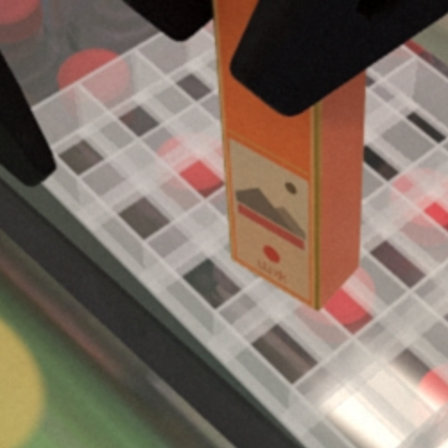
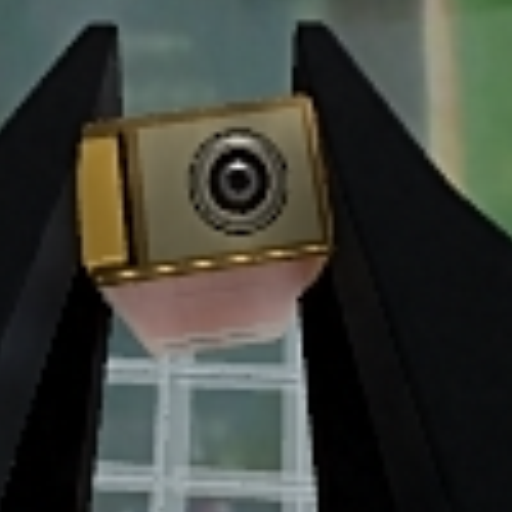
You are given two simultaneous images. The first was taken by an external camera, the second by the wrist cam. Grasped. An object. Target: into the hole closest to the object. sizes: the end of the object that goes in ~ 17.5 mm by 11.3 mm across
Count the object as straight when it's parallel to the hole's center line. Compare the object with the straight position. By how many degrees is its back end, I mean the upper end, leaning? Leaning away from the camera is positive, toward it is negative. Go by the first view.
+2.8°
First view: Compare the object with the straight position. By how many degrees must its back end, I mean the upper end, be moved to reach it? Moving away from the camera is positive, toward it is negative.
-2.8°
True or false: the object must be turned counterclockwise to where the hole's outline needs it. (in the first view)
False
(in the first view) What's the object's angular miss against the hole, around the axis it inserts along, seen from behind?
9.2 degrees counterclockwise
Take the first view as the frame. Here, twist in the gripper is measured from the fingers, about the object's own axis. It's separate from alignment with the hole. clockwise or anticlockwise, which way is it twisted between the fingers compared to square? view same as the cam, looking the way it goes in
anticlockwise
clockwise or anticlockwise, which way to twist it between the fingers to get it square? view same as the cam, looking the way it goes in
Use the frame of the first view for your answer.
clockwise
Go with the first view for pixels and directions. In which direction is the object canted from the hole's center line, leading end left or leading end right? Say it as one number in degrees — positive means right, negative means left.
2.4
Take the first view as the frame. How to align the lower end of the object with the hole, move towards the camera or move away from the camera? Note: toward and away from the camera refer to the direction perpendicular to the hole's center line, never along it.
away
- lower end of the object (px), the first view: (295, 263)
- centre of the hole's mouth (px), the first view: (284, 324)
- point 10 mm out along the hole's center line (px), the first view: (285, 291)
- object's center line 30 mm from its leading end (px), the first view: (292, 131)
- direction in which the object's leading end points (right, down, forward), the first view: [-0.03, 0.72, 0.70]
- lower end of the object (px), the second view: (211, 301)
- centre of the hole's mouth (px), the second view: (235, 317)
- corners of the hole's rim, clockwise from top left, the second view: (175, 268), (296, 271), (297, 369), (171, 365)
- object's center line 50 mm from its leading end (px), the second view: (208, 247)
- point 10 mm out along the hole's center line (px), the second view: (231, 310)
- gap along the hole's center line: 20.1 mm
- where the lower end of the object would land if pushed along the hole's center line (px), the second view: (220, 316)
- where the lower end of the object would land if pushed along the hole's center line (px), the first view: (291, 332)
